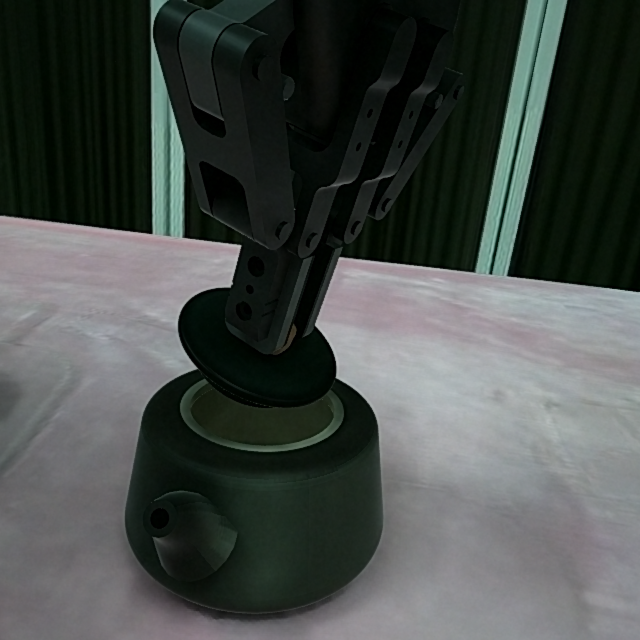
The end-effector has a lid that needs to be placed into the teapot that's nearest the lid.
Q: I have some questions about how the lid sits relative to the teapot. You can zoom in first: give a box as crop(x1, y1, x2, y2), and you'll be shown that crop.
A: crop(70, 230, 380, 540)
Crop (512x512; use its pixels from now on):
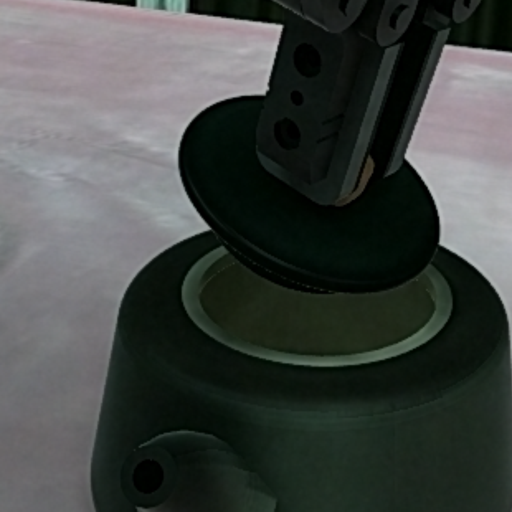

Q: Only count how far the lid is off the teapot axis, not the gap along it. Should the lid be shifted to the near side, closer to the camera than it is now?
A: Yes

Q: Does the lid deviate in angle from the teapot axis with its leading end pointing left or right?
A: Left

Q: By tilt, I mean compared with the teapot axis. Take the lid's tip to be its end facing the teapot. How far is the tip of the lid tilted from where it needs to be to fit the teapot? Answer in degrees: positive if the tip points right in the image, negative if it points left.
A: -19°

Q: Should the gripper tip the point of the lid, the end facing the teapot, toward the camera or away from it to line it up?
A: Toward the camera

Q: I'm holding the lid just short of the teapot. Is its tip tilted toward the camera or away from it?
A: Away from the camera.
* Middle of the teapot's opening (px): (319, 288)
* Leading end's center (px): (295, 224)
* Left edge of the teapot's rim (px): (198, 283)
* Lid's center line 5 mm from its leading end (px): (303, 208)
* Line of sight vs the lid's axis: 52 deg
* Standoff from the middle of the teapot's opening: 11.4 mm
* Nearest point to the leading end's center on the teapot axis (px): (321, 243)
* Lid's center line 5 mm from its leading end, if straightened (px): (296, 204)
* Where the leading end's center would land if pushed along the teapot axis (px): (293, 269)
